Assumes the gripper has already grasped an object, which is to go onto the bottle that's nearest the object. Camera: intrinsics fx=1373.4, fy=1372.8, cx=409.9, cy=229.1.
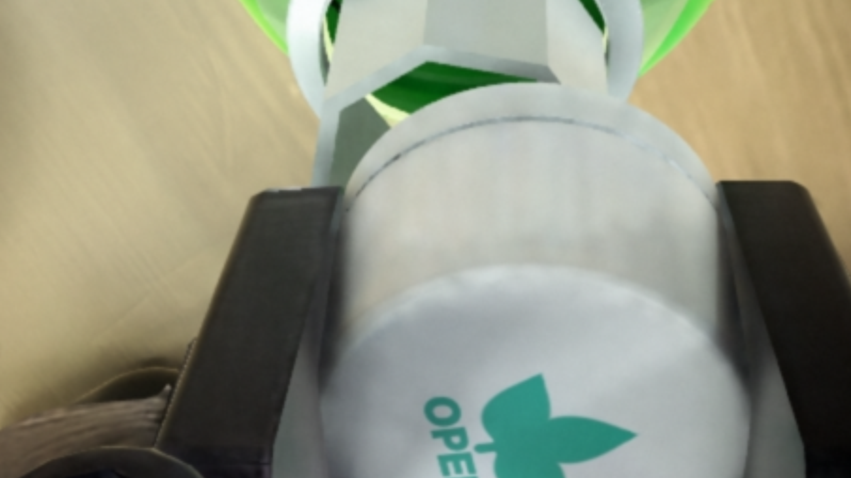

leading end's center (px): (529, 243)
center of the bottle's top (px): (456, 173)
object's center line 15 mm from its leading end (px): (529, 381)
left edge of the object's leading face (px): (337, 237)
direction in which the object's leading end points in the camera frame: [0.07, -0.63, 0.77]
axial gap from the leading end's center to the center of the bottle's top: 6 mm
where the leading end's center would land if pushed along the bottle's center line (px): (529, 191)
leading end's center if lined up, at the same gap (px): (453, 224)
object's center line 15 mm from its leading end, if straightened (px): (530, 385)
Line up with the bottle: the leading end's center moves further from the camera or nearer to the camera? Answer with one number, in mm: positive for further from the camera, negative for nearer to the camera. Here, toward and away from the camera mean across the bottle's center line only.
-2
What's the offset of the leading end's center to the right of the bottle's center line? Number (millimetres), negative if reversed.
6
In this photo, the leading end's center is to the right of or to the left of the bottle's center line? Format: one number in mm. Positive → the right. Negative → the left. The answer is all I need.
6
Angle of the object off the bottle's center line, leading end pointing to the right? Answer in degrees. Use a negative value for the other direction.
0.2
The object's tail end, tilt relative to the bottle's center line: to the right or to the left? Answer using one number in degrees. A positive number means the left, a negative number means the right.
0.2
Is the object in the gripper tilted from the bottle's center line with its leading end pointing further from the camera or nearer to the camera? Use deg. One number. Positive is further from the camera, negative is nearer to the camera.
1.4
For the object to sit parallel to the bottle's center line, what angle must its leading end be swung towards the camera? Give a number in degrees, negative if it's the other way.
1.4
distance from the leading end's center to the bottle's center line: 6 mm
